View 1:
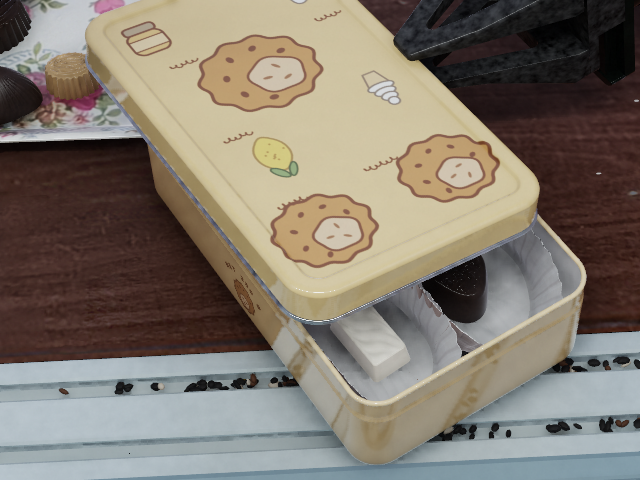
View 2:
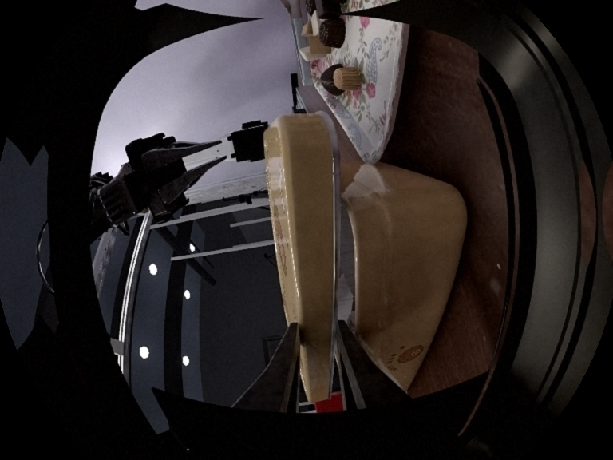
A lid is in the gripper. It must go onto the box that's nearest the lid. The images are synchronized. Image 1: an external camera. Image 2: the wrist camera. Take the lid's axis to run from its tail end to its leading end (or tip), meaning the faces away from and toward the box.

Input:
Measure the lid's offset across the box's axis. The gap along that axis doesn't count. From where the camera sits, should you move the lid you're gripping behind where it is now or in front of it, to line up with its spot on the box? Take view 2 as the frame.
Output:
Behind
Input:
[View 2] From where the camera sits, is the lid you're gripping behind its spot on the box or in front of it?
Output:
In front
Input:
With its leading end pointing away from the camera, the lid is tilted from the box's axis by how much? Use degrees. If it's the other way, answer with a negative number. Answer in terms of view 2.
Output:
8.4
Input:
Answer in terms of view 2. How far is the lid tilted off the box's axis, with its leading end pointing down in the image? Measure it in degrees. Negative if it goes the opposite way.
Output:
-0.9
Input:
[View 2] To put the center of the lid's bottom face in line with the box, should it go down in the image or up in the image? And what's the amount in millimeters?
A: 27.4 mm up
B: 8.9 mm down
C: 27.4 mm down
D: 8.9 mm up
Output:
C
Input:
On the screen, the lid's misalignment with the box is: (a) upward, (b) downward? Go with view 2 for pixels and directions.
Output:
(a) upward
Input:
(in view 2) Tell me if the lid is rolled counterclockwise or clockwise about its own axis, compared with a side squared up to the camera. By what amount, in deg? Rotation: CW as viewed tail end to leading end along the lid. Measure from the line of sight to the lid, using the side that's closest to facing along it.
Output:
Clockwise, 35.8 degrees
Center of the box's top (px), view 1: (355, 190)
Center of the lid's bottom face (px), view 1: (301, 132)
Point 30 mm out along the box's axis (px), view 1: (355, 146)
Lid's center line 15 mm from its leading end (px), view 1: (302, 106)
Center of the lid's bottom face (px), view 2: (307, 272)
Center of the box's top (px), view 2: (333, 305)
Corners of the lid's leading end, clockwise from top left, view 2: (283, 128), (339, 104), (330, 404), (298, 311)
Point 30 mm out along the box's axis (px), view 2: (293, 312)
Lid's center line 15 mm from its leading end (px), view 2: (285, 275)
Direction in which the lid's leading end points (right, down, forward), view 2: [0.97, -0.14, 0.19]
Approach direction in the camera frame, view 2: [0.98, -0.17, 0.05]
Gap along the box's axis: 15.1 mm
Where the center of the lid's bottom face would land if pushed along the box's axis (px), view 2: (328, 268)
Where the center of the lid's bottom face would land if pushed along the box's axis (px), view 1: (302, 154)
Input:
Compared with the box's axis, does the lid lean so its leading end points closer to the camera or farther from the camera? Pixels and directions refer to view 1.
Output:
Closer
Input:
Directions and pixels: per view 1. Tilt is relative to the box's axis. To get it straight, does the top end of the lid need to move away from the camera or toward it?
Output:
Toward
